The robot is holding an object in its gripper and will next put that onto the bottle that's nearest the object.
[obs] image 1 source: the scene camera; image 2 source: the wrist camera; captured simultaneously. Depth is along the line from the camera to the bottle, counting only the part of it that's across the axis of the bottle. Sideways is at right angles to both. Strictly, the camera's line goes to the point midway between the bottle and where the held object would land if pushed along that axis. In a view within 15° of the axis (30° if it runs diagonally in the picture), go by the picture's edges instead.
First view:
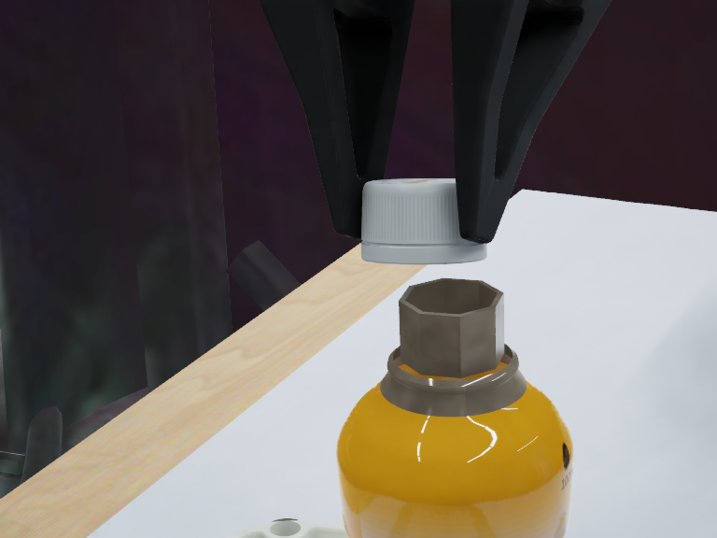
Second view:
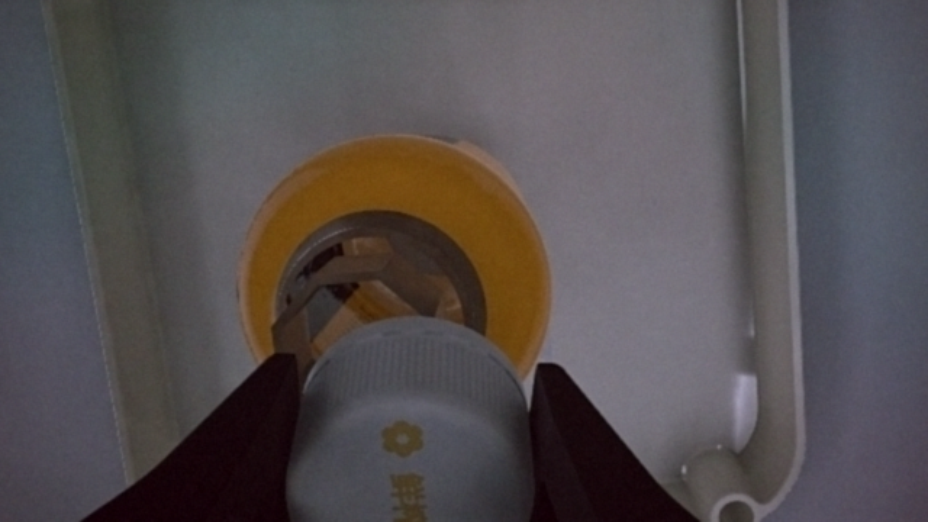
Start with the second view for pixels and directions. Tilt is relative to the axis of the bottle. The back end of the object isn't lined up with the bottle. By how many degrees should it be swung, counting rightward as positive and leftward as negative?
-10°
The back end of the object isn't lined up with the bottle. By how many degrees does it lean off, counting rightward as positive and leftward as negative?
+10°
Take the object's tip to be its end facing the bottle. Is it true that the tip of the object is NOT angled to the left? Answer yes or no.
no
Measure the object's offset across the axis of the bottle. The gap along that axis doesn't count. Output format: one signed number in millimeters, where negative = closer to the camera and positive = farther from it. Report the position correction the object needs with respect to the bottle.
-2.1
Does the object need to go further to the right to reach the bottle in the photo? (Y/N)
N
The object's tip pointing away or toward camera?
toward
